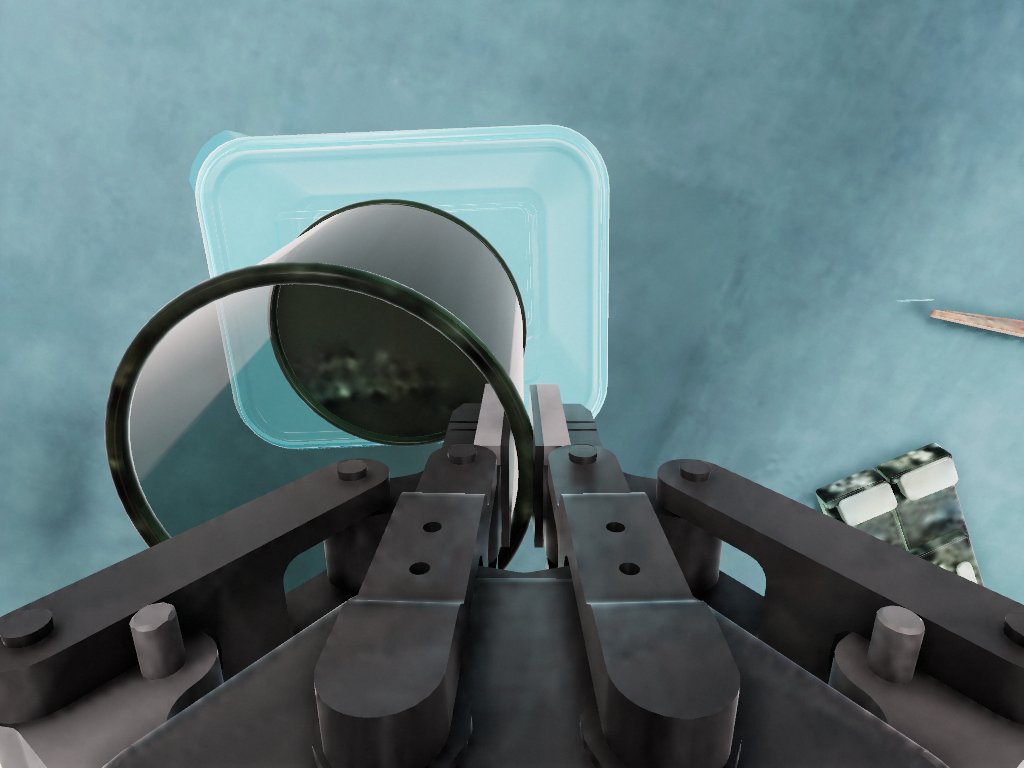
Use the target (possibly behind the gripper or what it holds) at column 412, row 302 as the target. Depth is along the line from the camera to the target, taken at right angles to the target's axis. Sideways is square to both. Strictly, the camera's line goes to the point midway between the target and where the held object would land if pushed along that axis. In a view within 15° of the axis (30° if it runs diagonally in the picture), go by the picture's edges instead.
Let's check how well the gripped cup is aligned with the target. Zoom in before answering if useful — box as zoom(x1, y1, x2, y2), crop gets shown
zoom(100, 60, 600, 560)
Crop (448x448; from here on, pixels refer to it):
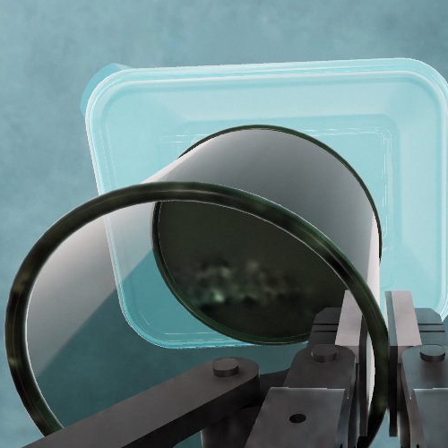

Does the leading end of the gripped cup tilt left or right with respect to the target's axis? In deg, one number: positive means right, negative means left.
0

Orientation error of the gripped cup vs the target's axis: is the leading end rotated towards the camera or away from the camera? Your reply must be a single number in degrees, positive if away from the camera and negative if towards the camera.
-4

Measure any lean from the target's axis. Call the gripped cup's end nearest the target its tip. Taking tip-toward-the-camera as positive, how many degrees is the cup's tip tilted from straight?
4 degrees

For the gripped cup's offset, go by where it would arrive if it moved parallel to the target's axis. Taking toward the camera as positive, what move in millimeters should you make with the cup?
4.5 mm

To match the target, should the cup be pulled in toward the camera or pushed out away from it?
Pulled in

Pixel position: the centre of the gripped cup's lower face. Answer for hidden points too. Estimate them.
[267, 241]

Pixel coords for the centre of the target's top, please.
[279, 217]

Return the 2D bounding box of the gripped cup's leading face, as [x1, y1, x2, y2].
[152, 124, 381, 341]

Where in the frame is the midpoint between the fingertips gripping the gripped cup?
[377, 334]

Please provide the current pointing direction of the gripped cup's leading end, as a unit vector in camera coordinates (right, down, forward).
[0.02, -0.40, 0.92]

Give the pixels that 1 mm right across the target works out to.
2.5

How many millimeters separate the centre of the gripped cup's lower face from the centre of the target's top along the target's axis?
Can't tell exactly when looking along the axis: probably 15 to 41 mm. A side view would settle it.

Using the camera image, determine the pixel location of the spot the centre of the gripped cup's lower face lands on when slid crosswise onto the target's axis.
[272, 230]

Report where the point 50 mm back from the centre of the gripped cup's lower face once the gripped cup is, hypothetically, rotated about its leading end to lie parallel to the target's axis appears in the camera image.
[244, 286]

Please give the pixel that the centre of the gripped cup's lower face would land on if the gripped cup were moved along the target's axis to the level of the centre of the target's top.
[275, 227]
